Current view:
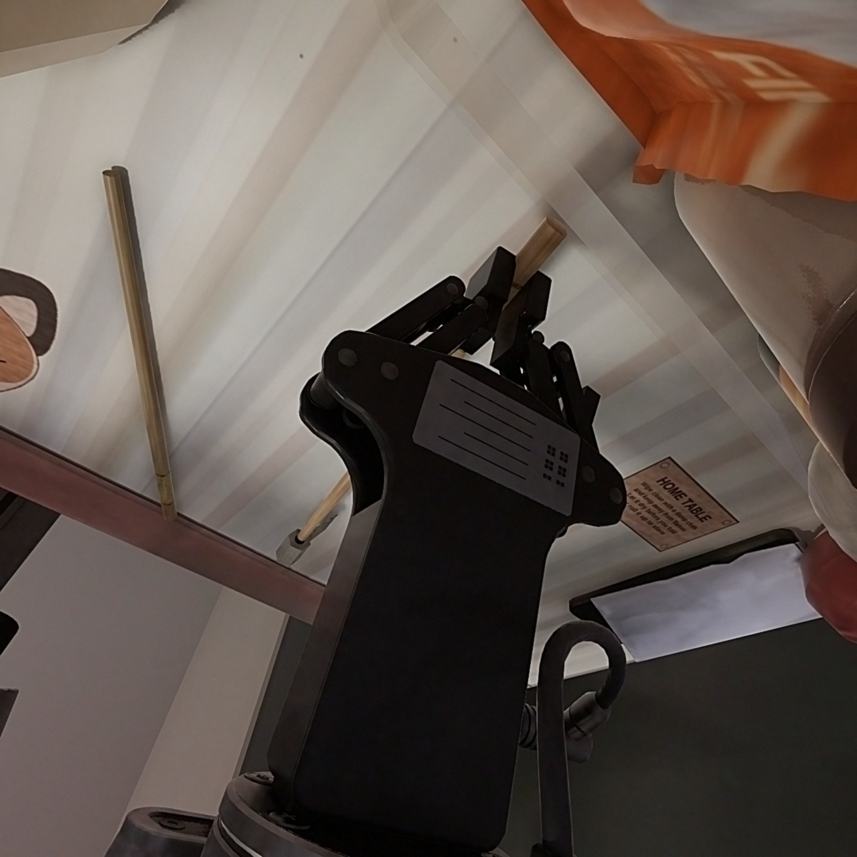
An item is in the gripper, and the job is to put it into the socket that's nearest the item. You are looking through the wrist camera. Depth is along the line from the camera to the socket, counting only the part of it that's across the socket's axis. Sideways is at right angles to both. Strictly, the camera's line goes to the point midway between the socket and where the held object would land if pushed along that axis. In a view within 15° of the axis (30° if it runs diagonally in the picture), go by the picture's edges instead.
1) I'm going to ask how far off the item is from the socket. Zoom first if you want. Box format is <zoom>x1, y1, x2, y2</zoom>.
<zoom>240, 480, 340, 580</zoom>
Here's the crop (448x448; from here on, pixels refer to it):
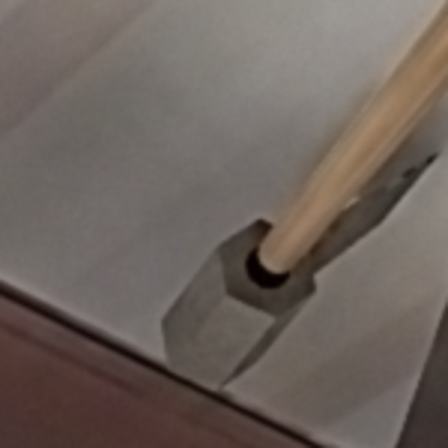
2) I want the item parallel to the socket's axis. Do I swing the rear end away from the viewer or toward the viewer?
away
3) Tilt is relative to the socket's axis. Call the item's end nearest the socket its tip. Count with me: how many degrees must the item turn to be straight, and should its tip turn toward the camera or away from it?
4 degrees, toward the camera.
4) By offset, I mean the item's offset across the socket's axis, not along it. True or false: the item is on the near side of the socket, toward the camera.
False
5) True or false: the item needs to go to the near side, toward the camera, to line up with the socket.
True
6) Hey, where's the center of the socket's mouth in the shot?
(268, 267)
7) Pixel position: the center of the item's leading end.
(276, 255)
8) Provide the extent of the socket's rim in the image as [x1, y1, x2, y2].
[245, 245, 290, 289]
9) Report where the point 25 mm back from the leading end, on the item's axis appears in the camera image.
(336, 181)
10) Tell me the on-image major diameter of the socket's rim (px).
47 px
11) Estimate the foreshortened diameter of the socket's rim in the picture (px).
41 px
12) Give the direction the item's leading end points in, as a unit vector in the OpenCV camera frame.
[-0.49, 0.54, 0.68]
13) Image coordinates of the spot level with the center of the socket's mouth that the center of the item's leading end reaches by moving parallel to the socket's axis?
(273, 259)
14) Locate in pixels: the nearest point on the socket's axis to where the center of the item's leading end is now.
(271, 263)
